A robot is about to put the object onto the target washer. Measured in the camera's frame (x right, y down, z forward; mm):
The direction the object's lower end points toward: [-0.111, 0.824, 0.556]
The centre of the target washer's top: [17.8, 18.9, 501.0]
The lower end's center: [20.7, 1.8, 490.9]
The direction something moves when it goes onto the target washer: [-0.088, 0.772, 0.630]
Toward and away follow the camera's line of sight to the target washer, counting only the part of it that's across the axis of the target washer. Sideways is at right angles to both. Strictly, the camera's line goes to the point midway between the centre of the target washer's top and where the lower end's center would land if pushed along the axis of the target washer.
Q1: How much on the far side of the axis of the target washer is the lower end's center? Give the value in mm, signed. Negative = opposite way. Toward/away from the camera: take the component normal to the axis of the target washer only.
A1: 3.1
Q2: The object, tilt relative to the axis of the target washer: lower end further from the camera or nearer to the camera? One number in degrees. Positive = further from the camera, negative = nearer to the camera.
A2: -5
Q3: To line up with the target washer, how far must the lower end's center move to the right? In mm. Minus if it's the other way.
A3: -0.7
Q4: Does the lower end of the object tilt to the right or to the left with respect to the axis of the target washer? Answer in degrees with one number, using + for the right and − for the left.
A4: -1
